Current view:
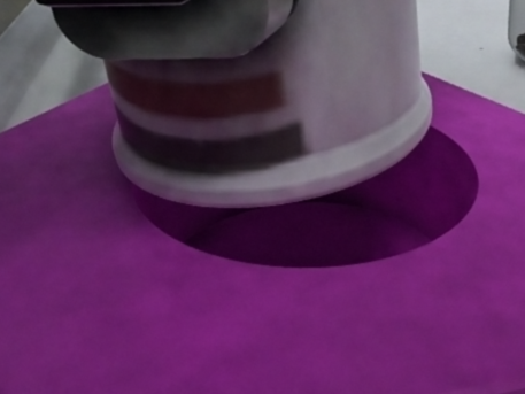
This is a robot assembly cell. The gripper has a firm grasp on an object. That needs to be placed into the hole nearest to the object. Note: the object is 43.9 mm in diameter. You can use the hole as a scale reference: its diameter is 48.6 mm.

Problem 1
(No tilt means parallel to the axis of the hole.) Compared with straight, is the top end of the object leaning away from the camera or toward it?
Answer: Toward
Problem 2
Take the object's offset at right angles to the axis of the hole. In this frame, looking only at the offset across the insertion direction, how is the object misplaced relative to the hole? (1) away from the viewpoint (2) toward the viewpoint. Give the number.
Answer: 1
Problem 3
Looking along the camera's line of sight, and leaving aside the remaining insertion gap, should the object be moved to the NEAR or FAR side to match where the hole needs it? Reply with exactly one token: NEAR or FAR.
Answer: NEAR
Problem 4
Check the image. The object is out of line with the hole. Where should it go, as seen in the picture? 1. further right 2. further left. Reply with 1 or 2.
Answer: 1
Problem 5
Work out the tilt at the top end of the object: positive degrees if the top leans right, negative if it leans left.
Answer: -9°
